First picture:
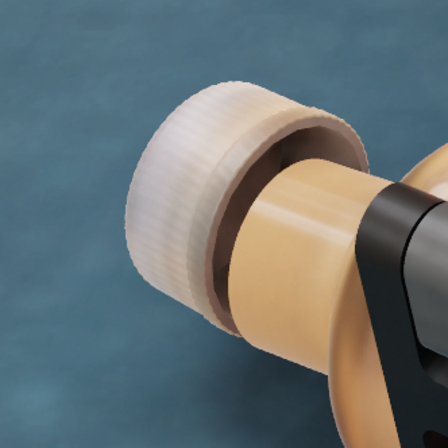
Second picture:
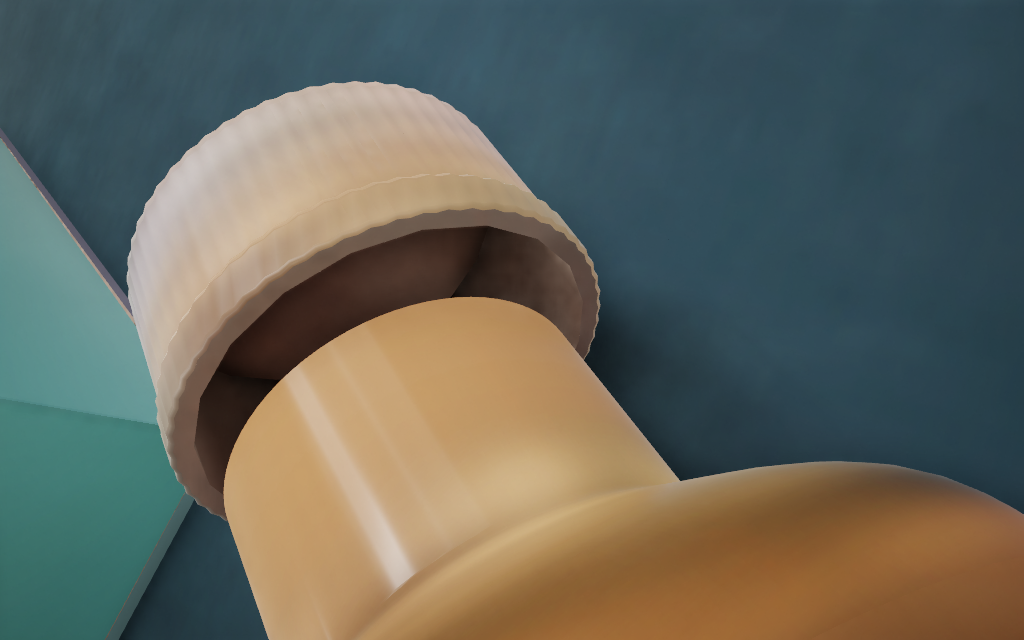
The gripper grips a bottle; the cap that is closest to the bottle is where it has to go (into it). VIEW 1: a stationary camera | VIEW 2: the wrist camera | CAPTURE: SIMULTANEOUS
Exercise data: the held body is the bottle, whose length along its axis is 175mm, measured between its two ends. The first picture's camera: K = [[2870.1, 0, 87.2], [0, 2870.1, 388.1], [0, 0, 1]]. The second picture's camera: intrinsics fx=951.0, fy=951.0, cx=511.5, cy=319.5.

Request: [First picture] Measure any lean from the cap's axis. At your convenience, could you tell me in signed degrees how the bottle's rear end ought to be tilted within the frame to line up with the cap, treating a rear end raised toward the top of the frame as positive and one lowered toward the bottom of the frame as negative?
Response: -6°
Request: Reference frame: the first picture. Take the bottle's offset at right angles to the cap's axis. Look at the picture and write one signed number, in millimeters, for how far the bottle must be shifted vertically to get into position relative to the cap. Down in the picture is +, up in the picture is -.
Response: -3.7 mm
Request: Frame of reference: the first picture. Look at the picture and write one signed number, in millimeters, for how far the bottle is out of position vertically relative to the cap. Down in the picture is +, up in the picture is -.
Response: +3.7 mm
